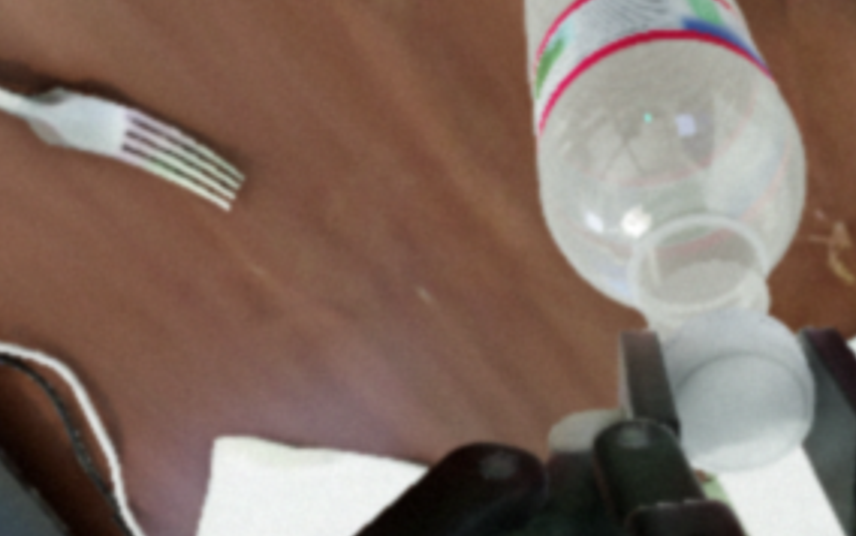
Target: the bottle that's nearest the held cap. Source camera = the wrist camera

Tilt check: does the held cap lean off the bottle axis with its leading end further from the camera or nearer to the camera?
Further
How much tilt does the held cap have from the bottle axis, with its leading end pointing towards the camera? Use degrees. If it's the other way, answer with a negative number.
-14
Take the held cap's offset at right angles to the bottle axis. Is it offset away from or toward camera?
Away
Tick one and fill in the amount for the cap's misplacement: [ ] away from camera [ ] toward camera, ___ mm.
Away from camera, 2 mm
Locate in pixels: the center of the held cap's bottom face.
(727, 377)
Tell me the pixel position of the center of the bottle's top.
(708, 309)
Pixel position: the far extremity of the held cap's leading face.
(745, 439)
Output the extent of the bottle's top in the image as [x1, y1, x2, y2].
[645, 259, 769, 355]
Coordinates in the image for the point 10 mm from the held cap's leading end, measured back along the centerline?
(736, 407)
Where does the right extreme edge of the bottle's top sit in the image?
(769, 292)
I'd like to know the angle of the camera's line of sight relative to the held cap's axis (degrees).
33
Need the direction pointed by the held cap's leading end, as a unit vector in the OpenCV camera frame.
[-0.05, -0.39, 0.92]
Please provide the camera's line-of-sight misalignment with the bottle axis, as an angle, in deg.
43
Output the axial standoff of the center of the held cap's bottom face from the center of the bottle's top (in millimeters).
17
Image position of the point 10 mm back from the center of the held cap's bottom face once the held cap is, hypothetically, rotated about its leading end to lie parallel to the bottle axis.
(738, 417)
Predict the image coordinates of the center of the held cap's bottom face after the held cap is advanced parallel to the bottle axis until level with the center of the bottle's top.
(710, 316)
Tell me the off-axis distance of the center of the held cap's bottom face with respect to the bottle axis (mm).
2
